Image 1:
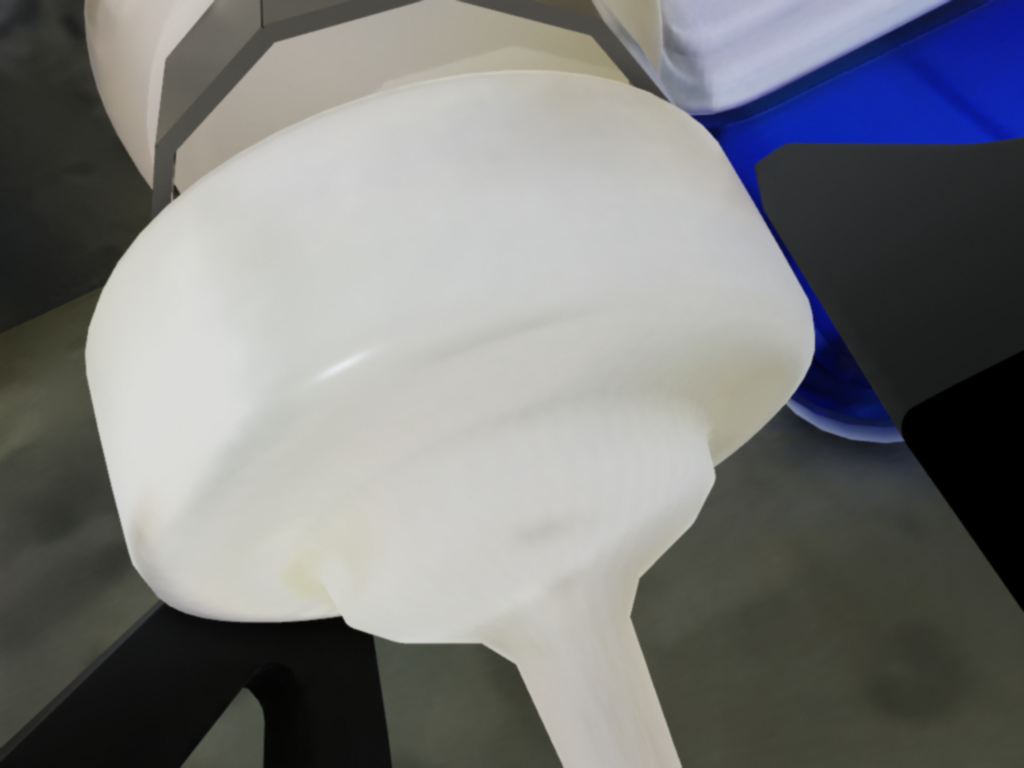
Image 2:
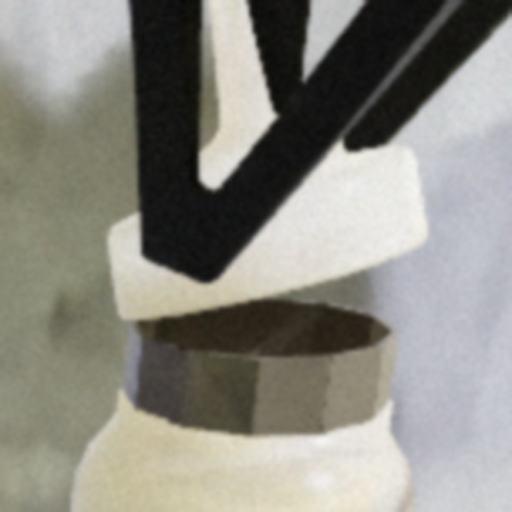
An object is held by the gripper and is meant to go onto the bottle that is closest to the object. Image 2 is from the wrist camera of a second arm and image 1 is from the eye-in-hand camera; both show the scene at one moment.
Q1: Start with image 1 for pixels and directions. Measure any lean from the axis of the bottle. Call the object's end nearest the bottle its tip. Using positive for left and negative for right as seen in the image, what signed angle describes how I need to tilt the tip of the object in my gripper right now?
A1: -8.2°

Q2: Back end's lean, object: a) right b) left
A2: a

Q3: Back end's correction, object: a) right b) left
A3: b

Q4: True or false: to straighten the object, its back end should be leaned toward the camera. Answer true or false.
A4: true

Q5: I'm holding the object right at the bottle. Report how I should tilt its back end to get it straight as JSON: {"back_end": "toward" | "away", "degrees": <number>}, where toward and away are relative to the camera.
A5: {"back_end": "toward", "degrees": 15.5}

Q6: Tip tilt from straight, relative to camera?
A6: 15.5° toward the camera.

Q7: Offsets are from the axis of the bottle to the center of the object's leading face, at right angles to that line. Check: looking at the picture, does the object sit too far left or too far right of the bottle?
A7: Too far left

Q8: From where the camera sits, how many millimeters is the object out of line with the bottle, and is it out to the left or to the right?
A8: 0.7 mm, to the left

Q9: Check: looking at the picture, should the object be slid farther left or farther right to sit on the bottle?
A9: Farther right
